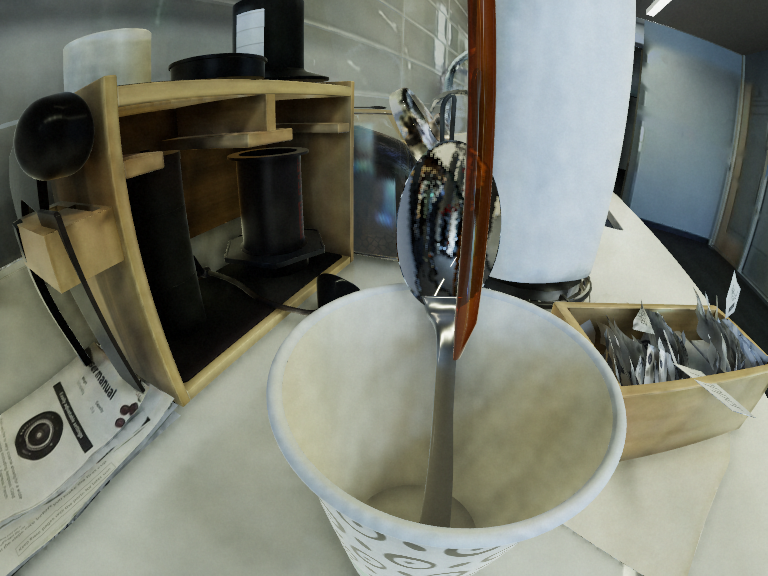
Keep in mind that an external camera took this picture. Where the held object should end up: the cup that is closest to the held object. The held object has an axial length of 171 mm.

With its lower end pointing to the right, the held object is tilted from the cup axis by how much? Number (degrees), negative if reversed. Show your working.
Lower end at (457, 358)
50 mm back along its center line: (475, 135)
If it were straight, that would be at (489, 136)
The difference has a component of 14.3 px to the left
At about 5.38 px/mm, that's 14.3 / 5.38 = 2.7 mm
Its rear end leans asin(2.7 / 50) = 3° that way, so its lower end points to the right
Answer: +3
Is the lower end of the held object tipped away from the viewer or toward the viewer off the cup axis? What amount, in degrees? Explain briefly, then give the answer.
If it were straight, the held object would be seen about 52° from end-on
It's seen about 55° from end-on
Its rear end leans 55 - 52 = 3° away from the viewer, so its lower end points toward the viewer
Answer: toward, 3°
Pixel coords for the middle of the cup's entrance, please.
(455, 365)
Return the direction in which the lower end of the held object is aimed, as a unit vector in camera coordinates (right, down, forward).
[0.00, 0.91, 0.42]
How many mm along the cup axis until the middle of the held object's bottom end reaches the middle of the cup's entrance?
2.0 mm
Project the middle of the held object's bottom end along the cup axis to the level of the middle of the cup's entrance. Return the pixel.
(456, 364)
